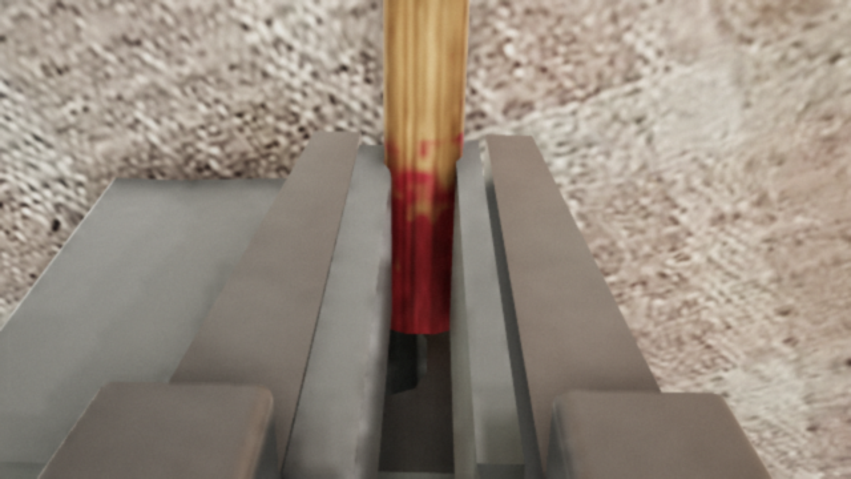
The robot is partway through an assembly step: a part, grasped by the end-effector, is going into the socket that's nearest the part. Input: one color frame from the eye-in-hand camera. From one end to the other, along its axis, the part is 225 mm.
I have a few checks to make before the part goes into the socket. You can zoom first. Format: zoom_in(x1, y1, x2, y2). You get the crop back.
zoom_in(210, 69, 620, 479)
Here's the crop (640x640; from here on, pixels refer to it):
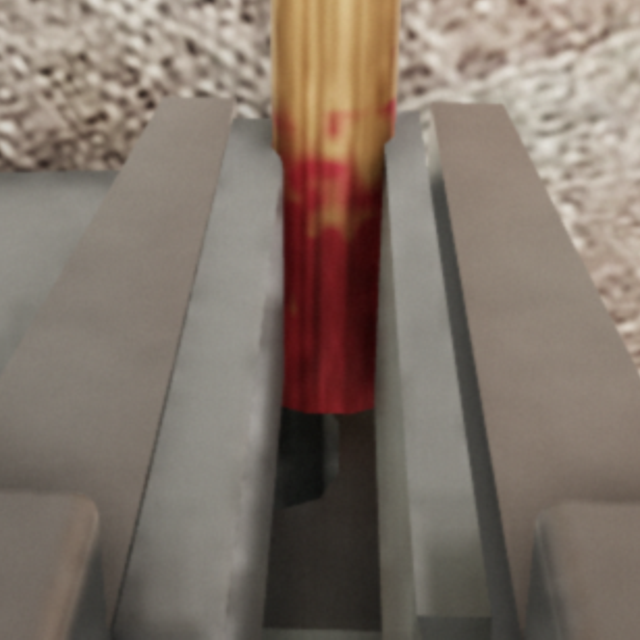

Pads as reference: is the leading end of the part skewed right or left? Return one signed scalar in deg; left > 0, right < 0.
0

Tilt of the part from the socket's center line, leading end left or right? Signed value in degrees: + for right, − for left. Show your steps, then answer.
Leading end at (328, 391)
10 mm back along its center line: (331, 250)
If it were straight, that would be at (328, 247)
The difference has a component of 2.1 px right
At about 17.89 px/mm, that's 2.1 / 17.89 = 0.1 mm
Its back end leans asin(0.1 / 10) = 1° that way, so its leading end points left
=> -1

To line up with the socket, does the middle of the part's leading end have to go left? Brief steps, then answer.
Leading end at (328, 391), socket at (245, 445)
Gap along the axis ≈ 2.8 mm
Pushed straight in, it lands at (328, 427)
Its miss has a component of 82.9 px right
Scale that way ≈ 16.56 px/mm
Offset = 82.9 / 16.56 = 5.0 mm
=> Yes

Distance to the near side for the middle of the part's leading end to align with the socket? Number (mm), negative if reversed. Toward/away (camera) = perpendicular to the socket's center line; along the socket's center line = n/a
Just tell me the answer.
1.6

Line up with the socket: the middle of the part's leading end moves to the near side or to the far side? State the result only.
Near side

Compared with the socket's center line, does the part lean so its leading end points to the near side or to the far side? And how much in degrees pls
Far side, 1 deg
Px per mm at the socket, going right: 16.7
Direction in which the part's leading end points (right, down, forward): [-0.02, 0.84, 0.54]
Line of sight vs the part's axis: 52 deg
